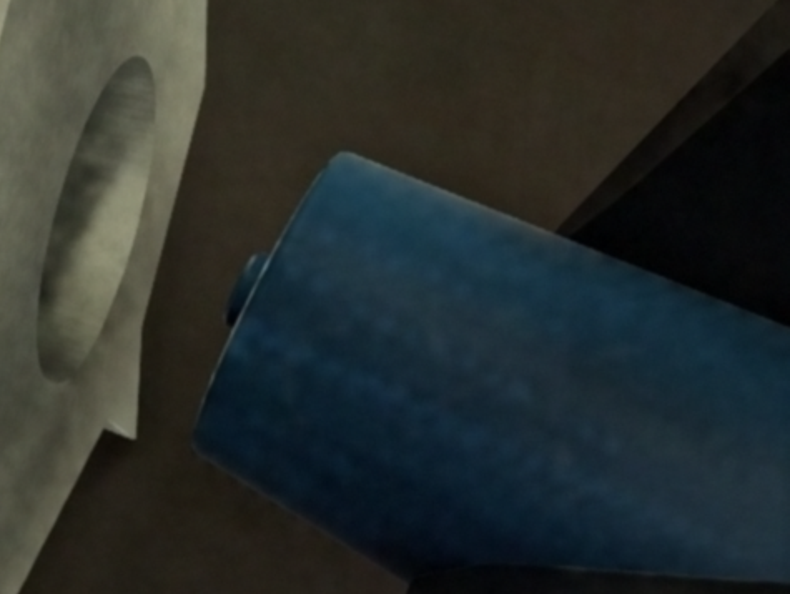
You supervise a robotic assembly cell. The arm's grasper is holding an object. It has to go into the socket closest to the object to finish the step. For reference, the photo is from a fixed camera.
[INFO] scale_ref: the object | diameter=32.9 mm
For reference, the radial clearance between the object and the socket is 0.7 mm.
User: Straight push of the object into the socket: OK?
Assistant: No. Tilt the object's tail end 11 deg toward the top of the picture and 3 deg away from the viewer, pivoting on its leading end. Shift the object 3 mm toward the top of the picture and 5 mm toward the viewer. Then push it straight in.
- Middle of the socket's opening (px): (103,221)
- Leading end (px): (239,286)
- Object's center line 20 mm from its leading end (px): (453,394)
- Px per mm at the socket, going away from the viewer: 2.3
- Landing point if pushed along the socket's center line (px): (108,247)
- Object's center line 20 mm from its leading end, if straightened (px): (467,353)
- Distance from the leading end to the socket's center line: 6 mm
